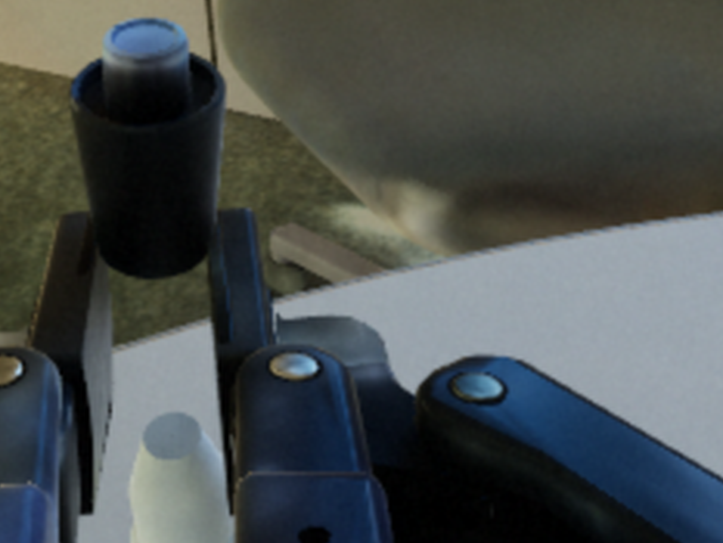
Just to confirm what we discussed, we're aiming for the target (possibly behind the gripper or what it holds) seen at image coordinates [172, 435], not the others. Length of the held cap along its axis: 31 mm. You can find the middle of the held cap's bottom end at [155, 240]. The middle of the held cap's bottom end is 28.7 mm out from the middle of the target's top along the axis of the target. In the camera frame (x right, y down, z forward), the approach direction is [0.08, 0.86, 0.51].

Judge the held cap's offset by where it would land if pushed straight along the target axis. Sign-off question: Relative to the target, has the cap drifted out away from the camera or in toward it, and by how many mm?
Out away from the camera, 7.1 mm

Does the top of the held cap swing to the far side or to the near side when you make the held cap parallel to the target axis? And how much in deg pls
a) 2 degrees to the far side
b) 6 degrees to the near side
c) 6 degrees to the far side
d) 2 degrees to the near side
d

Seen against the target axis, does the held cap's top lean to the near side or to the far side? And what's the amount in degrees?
Far side, 2 degrees

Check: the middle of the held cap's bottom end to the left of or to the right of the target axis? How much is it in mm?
Right, 1.7 mm

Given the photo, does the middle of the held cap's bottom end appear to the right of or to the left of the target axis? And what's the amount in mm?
Right, 1.7 mm
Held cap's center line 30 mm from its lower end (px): [145, 40]
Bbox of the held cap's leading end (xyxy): [95, 204, 215, 281]
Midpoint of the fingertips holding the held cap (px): [159, 270]
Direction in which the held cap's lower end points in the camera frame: [0.01, 0.88, 0.47]
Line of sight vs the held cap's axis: 51 degrees
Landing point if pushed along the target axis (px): [177, 393]
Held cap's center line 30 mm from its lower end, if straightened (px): [126, 47]
